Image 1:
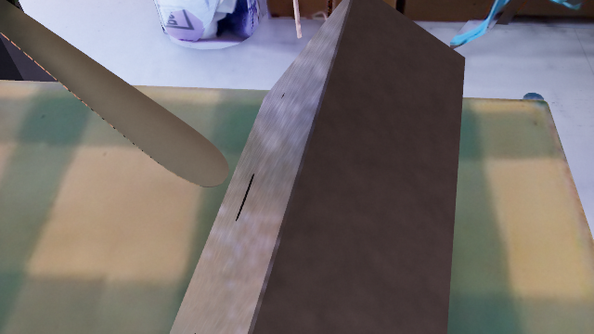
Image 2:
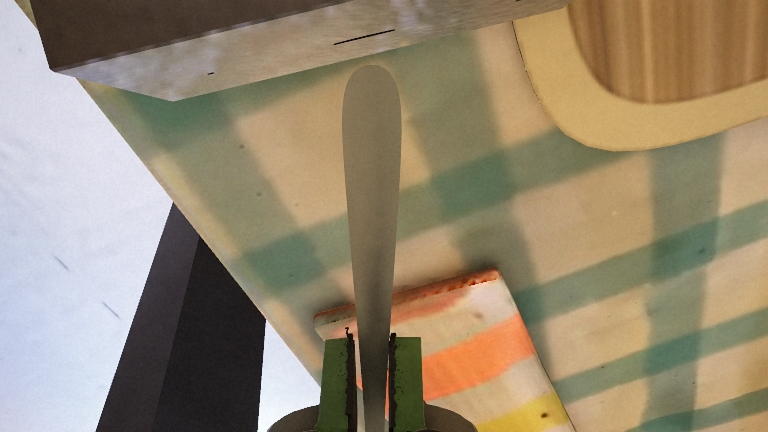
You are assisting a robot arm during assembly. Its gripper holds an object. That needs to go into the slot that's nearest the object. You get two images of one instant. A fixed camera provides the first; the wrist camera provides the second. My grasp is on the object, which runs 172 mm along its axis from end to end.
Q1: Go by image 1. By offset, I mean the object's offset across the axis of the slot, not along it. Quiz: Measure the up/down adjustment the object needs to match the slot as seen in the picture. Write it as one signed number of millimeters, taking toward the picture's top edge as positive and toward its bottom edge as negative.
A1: -1.3 mm
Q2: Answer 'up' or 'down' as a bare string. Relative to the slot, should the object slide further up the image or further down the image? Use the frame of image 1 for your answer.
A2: down
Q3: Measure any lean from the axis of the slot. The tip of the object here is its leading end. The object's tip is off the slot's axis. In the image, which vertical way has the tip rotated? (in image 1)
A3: Down
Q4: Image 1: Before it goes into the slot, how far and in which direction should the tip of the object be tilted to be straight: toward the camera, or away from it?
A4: 11.8° away from the camera
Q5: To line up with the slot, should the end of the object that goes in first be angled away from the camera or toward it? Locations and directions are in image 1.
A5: away
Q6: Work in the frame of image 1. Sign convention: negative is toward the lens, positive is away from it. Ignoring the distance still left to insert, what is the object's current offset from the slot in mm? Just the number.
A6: -2.3
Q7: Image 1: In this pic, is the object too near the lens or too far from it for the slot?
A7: Too near
